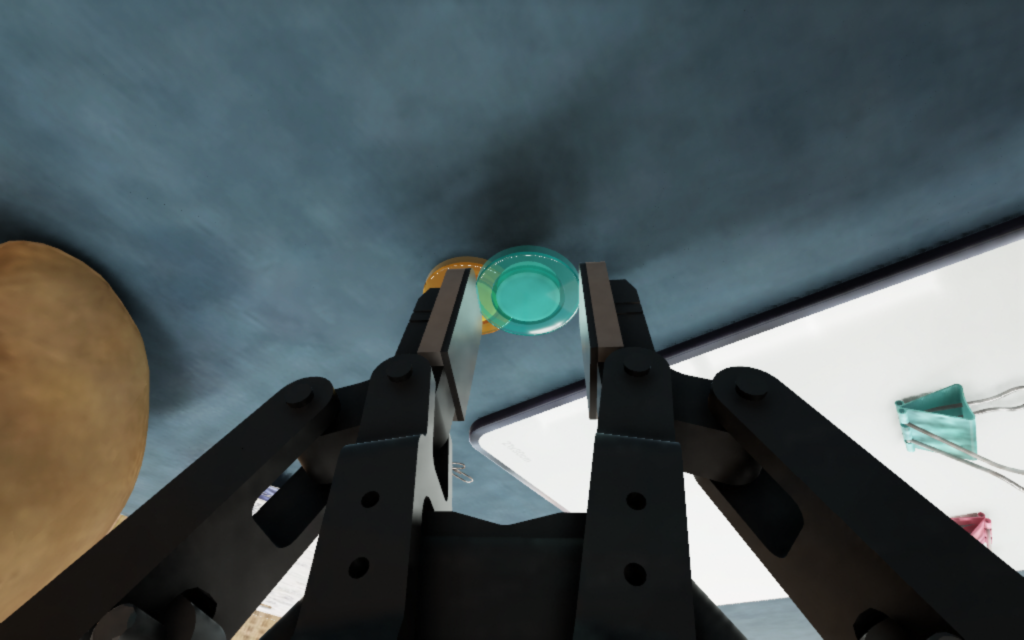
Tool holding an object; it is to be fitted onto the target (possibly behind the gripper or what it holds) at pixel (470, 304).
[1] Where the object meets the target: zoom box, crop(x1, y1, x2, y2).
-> crop(370, 80, 700, 410)
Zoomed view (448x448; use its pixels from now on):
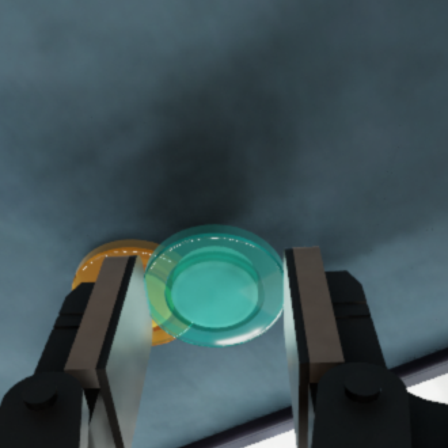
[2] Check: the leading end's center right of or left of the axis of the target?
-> Right
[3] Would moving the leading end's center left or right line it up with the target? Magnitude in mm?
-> Left, 17 mm
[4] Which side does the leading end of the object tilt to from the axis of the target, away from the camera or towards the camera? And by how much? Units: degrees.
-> Away, 1.1°
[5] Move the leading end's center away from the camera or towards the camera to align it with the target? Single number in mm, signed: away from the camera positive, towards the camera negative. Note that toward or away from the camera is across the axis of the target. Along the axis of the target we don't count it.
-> 13
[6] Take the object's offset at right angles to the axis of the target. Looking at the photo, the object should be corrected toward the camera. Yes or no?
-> No
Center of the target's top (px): (135, 305)
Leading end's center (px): (215, 280)
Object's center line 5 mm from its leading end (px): (214, 295)
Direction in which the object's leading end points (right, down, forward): [0.05, -0.68, 0.73]
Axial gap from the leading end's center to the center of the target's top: 4 mm
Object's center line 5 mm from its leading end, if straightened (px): (214, 295)
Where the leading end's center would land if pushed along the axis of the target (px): (215, 268)
